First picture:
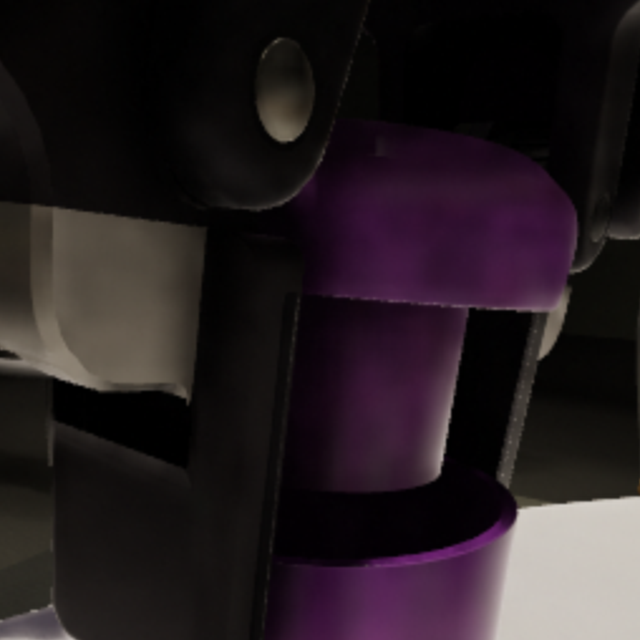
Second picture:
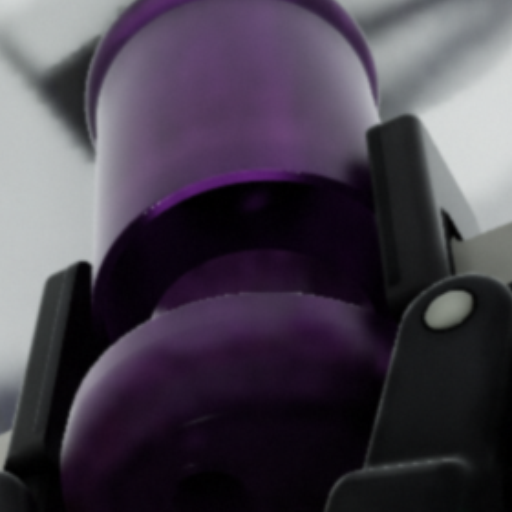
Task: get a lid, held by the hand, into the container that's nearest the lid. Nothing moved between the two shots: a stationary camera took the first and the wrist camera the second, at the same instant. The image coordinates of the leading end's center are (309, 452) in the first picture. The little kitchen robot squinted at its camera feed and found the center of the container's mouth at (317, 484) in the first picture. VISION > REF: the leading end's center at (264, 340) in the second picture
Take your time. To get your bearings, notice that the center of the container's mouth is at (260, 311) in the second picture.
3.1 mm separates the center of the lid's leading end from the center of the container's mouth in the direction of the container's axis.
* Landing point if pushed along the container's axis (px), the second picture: (262, 324)
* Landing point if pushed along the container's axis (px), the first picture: (308, 478)
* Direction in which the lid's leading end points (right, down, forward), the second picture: [-0.02, -0.65, 0.76]

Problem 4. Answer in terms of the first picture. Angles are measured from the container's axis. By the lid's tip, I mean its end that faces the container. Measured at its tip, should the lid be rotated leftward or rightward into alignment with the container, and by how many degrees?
Rightward, 3.5°

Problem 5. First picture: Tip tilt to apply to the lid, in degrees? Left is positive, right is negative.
-3.5°
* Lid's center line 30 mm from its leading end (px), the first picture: (341, 153)
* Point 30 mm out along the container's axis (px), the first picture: (332, 185)

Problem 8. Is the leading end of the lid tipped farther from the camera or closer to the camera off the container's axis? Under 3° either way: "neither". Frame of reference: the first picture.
neither

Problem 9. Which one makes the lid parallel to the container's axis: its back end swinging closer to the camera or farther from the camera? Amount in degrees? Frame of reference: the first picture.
Closer, 2.0°

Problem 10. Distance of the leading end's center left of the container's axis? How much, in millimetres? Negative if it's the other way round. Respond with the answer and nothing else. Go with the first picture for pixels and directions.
1

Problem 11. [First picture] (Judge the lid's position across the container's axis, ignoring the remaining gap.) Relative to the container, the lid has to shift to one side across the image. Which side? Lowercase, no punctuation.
right

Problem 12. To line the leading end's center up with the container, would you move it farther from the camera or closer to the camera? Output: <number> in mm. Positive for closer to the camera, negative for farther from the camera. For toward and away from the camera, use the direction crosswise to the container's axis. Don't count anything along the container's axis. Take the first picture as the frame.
2
